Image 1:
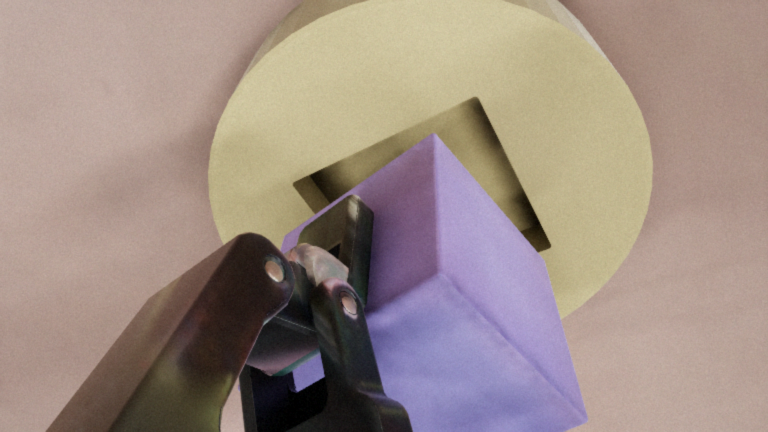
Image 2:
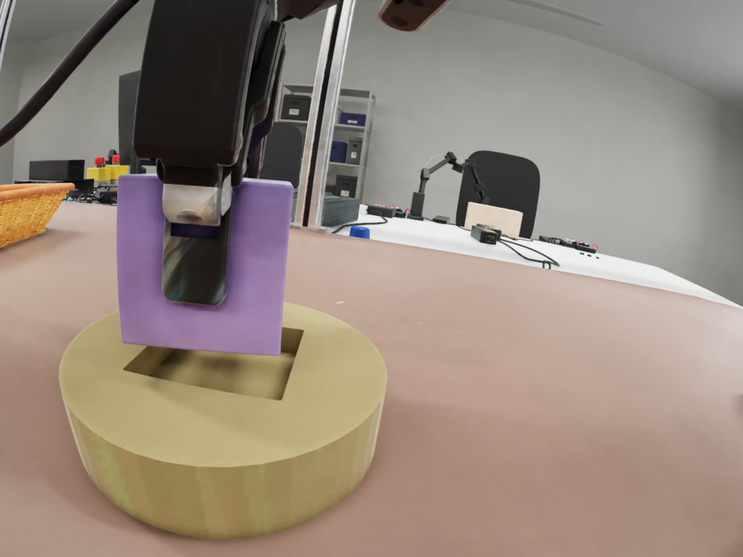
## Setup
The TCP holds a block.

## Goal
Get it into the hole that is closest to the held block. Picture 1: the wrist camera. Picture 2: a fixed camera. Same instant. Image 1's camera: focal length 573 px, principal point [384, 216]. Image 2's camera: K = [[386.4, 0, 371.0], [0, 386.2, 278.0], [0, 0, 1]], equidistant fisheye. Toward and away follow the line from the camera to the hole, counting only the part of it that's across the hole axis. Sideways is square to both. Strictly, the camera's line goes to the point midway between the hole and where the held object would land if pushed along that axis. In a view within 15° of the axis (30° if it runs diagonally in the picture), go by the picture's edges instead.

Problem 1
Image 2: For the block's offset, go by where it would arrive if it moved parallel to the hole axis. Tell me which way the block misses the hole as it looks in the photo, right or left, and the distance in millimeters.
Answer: Left, 4.9 millimeters
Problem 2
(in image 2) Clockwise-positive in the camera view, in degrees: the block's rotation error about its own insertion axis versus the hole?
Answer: -10.8°
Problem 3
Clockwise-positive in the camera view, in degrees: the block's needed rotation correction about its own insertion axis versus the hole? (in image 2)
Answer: 10.8°
